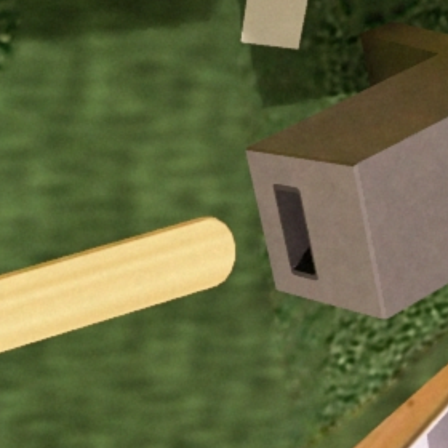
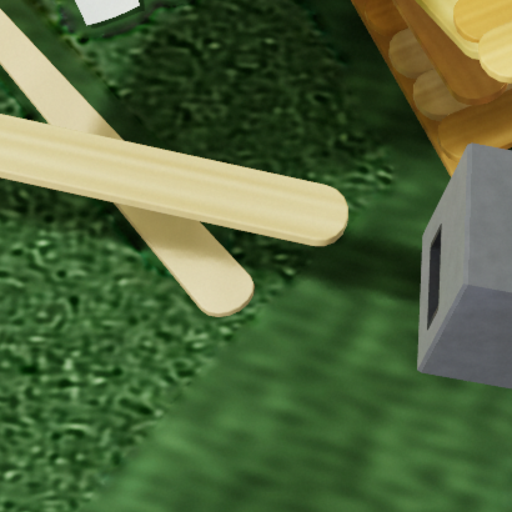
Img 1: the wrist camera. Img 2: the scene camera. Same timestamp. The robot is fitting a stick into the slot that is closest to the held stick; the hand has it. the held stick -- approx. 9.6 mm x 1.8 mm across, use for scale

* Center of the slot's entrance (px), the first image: [295, 232]
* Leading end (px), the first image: [232, 244]
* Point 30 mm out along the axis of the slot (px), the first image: [131, 318]
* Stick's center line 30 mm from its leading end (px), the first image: [36, 303]
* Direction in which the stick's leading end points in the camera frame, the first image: [0.90, -0.27, 0.33]
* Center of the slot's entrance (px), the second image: [434, 276]
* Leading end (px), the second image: [347, 221]
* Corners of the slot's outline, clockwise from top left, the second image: [440, 227], [438, 305], [427, 325], [430, 248]
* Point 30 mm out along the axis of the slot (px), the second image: [220, 236]
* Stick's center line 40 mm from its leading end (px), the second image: [60, 158]
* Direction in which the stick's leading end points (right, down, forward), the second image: [0.98, 0.21, 0.00]
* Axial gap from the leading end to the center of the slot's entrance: 13 mm
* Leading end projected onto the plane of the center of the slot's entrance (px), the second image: [441, 239]
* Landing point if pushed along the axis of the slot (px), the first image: [303, 207]

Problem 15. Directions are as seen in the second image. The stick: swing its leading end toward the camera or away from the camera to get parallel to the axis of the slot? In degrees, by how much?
Away, 10 deg

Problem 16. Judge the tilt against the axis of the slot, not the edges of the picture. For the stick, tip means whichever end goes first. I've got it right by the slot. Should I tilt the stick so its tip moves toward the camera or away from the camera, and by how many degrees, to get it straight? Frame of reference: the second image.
Tip away from the camera, 10°

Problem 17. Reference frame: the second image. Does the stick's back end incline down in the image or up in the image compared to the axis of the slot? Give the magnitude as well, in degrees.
Up, 2 deg

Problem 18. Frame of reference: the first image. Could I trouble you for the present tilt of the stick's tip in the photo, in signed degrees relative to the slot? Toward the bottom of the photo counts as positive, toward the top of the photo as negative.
+10°

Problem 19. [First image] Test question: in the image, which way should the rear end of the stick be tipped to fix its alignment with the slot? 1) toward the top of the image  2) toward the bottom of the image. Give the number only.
2
